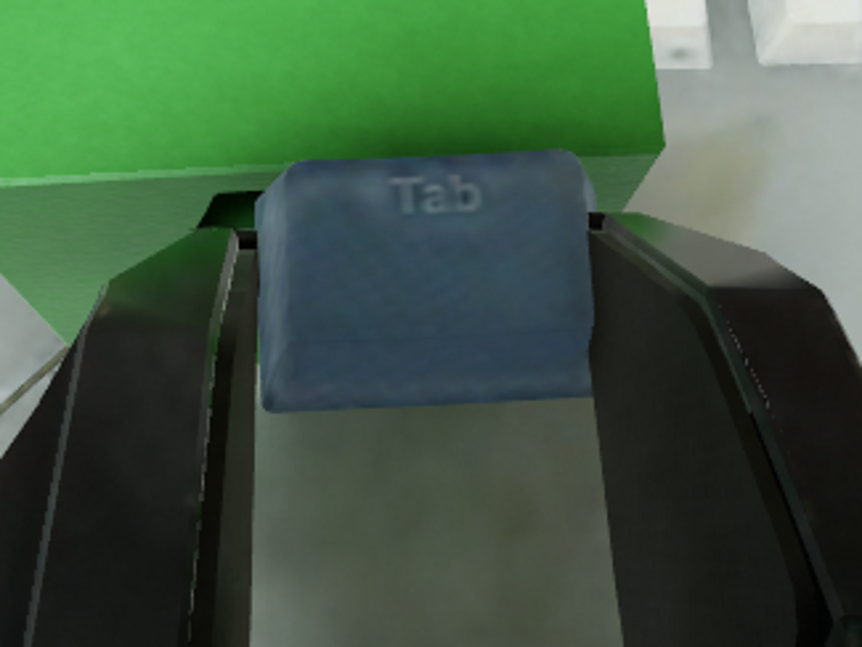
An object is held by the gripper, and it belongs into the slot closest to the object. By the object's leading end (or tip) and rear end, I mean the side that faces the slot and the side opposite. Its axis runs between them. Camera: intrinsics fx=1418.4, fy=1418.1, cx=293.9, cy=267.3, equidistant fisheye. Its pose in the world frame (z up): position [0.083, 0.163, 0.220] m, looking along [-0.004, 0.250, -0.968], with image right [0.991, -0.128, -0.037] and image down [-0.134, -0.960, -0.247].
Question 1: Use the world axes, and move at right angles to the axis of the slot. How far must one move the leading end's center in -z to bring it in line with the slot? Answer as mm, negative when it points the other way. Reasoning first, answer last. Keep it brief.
Move right ≈ -5.8 mm, along [1.00, -0.09, 0.05]
Move away from the camera ≈ 13.5 mm, along [0.05, 0.00, -1.00]
z: -5.8 × 0.05 + 13.5 × -1.0 = -13.8 mm
So: 13.8

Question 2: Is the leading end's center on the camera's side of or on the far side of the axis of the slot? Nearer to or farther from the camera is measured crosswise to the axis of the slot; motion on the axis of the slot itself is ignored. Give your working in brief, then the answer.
Leading end at (428, 166), slot at (361, 206)
Gap along the axis ≈ 1.1 mm
Pushed straight in, it lands at (427, 152)
Its miss has a component of 49.2 px towards the camera
Scale that way ≈ 3.64 px/mm
Offset = 49.2 / 3.64 = 13.5 mm
So: Camera's side

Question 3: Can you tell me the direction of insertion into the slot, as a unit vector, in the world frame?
[0.09, 1.00, 0.00]

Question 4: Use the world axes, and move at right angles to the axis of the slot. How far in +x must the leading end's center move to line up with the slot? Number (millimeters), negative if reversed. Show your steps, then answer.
Move right ≈ -5.8 mm, along [1.00, -0.09, 0.05]
Move away from the camera ≈ 13.5 mm, along [0.05, 0.00, -1.00]
x: -5.8 × 1.0 + 13.5 × 0.05 = -5.1 mm
So: -5.1

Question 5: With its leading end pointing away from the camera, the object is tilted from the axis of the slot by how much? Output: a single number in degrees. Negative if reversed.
4

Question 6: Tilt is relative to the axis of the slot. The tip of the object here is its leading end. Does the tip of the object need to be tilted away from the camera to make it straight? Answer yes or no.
no

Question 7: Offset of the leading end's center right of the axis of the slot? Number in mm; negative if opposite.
5.8

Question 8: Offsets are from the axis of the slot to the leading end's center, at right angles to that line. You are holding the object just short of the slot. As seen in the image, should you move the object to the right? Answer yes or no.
No
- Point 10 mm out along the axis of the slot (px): (367, 317)
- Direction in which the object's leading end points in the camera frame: [-0.04, -0.95, 0.31]
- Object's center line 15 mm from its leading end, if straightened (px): (441, 354)
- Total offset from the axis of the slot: 14.7 mm
